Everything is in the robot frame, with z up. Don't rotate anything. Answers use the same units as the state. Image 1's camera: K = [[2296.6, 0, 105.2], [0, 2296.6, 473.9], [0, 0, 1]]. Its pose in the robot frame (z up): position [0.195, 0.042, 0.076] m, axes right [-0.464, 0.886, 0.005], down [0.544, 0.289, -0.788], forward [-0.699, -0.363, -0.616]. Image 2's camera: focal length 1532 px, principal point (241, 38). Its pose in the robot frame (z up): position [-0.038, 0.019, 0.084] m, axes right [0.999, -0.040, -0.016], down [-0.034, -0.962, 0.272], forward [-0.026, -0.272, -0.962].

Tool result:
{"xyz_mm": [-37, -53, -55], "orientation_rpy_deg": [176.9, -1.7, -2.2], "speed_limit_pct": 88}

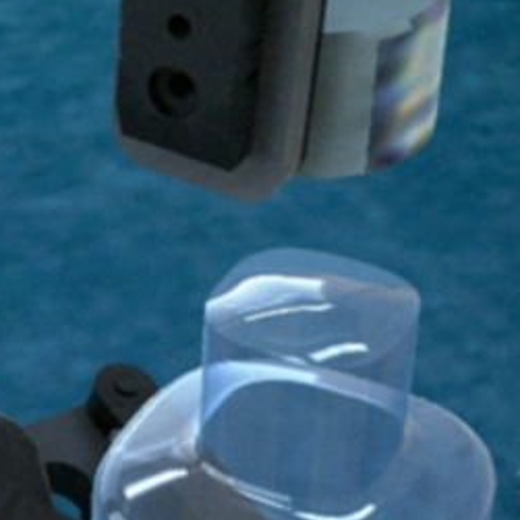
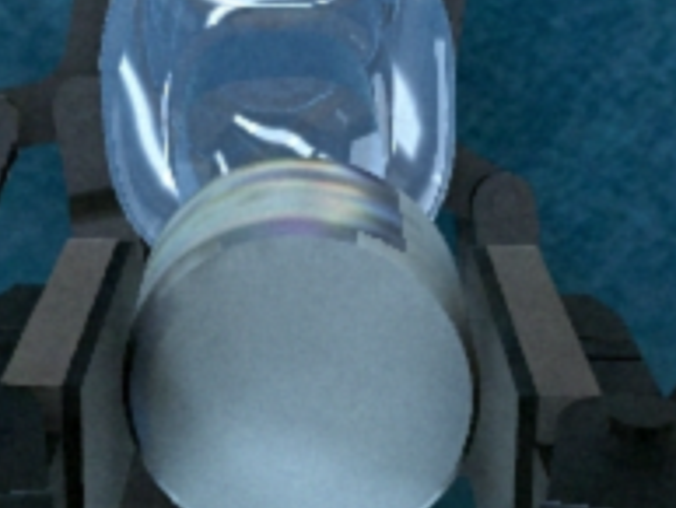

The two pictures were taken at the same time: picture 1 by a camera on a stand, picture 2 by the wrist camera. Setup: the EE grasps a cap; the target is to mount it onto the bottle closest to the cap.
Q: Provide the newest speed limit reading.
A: 88%
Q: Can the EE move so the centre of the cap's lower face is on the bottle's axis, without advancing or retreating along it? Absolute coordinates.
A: [-39, -49, -55]
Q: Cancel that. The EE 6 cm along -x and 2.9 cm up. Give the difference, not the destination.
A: [-60, 0, 29]
